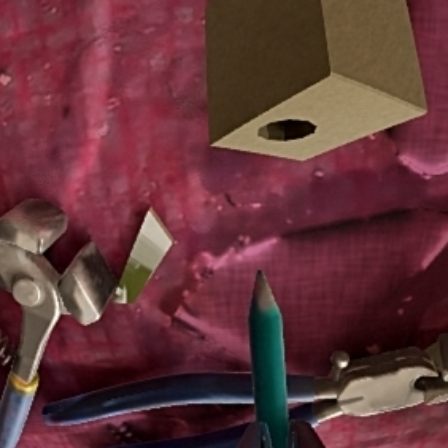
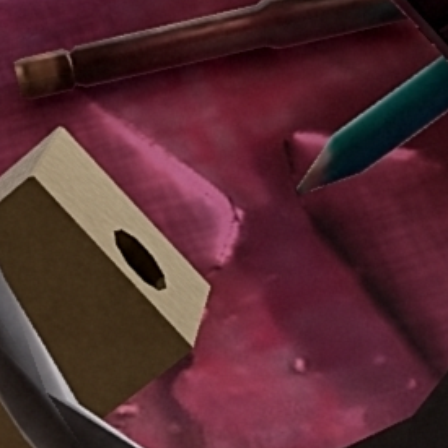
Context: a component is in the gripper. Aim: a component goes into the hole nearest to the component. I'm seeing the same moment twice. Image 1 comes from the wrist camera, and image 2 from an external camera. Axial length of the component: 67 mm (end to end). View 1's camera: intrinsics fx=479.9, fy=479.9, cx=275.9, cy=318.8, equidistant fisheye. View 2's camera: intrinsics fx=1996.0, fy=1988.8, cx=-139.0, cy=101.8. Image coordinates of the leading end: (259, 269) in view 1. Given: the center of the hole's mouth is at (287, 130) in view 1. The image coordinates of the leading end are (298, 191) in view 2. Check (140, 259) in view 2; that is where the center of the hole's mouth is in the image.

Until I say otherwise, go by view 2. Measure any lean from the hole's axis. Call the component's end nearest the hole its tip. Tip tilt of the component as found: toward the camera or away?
As found, the tip is tilted 2.2° toward the camera.
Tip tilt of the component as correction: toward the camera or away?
As correction, the tip should be tilted 2.2° away from the camera.
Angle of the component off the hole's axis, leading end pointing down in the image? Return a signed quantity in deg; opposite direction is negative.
-2.3
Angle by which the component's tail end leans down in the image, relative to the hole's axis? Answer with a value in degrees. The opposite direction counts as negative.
+2.3
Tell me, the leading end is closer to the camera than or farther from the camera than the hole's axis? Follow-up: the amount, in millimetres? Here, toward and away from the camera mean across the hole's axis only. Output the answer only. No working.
closer, 3.5 mm
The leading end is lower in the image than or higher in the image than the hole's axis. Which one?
lower
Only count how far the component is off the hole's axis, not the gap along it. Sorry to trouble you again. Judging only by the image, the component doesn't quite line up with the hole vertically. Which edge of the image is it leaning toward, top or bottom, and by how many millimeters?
Bottom, 7.0 mm
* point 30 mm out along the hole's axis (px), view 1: (298, 275)
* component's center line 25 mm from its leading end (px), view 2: (433, 94)
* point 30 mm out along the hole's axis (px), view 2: (282, 145)
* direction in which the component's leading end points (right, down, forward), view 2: [-0.72, 0.59, 0.35]
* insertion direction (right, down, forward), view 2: [-0.68, 0.62, 0.38]
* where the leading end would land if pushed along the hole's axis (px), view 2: (162, 298)
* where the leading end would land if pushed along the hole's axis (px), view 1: (250, 136)
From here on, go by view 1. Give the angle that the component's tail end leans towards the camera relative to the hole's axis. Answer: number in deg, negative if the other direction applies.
-3.2
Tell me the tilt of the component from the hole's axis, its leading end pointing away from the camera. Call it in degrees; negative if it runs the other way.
-3.2
